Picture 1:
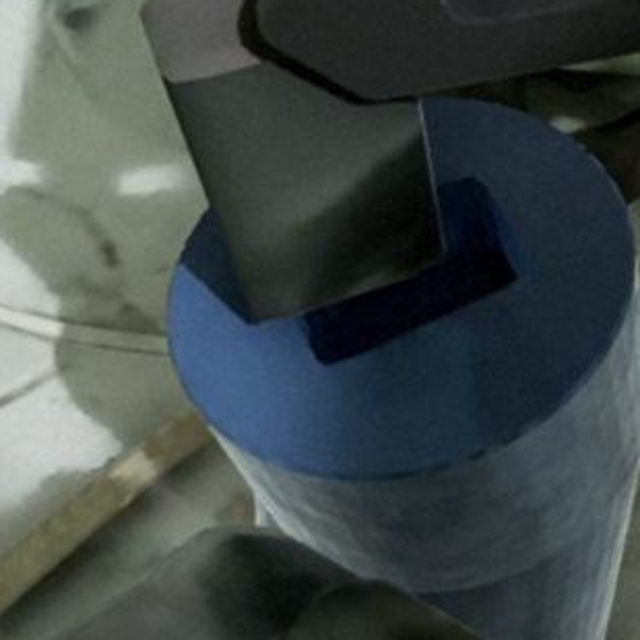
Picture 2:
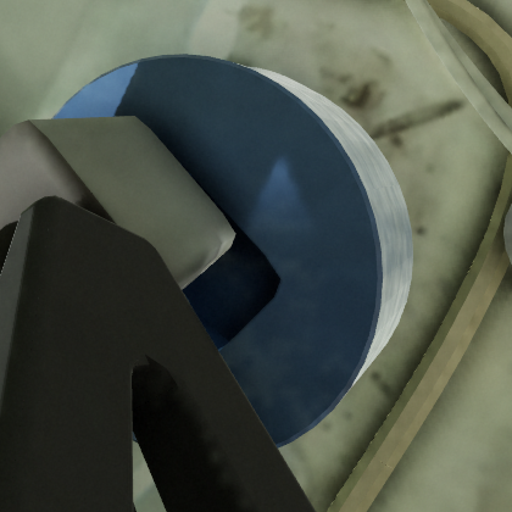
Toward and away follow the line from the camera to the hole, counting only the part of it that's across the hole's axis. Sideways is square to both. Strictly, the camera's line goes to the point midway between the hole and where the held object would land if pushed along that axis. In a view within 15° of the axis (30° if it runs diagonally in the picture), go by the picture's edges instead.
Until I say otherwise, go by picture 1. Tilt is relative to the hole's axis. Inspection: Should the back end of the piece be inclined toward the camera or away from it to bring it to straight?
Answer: The back end should be inclined 2° toward the camera.
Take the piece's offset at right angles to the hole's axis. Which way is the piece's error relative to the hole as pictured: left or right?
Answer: Left
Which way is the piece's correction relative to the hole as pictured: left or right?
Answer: Right
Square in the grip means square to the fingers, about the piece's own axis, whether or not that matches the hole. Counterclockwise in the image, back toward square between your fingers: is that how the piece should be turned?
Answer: No
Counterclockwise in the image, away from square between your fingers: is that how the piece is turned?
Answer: Yes
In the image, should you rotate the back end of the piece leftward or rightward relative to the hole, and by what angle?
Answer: Leftward, 6°
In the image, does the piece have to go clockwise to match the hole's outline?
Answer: No.
